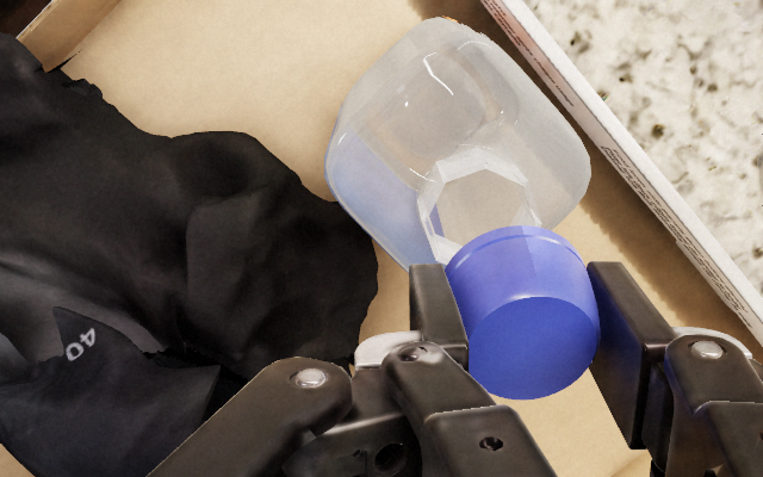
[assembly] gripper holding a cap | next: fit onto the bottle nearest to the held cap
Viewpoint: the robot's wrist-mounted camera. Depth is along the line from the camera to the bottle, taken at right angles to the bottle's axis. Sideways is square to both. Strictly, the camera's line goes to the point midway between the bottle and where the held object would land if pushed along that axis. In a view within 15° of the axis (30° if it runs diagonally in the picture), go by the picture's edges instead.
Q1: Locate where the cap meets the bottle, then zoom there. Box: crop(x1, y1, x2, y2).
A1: crop(320, 80, 660, 420)
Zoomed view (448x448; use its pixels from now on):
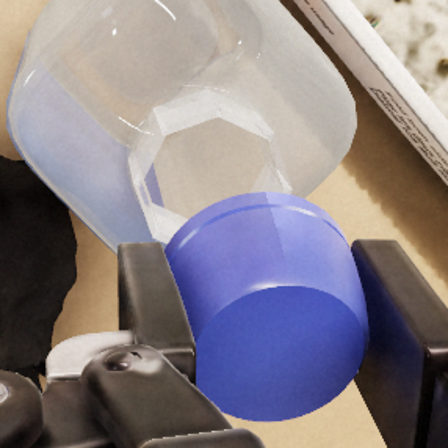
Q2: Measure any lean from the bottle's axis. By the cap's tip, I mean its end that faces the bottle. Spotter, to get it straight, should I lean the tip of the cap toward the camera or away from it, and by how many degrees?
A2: Away from the camera, 13°
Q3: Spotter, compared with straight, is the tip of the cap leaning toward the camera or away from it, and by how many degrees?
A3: Toward the camera, 13°
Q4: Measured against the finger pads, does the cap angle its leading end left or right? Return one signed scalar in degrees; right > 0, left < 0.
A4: -1
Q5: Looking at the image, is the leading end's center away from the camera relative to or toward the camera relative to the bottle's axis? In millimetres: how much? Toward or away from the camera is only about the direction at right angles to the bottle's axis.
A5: 14.6 mm away
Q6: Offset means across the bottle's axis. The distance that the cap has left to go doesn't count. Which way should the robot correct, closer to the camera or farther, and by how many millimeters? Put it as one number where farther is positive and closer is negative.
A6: -14.6 mm
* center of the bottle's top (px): [212, 185]
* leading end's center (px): [252, 273]
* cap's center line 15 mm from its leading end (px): [270, 329]
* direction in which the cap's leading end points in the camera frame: [-0.04, -0.51, 0.86]
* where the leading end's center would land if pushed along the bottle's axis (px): [246, 262]
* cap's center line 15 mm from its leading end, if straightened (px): [268, 307]
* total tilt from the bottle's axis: 14 degrees
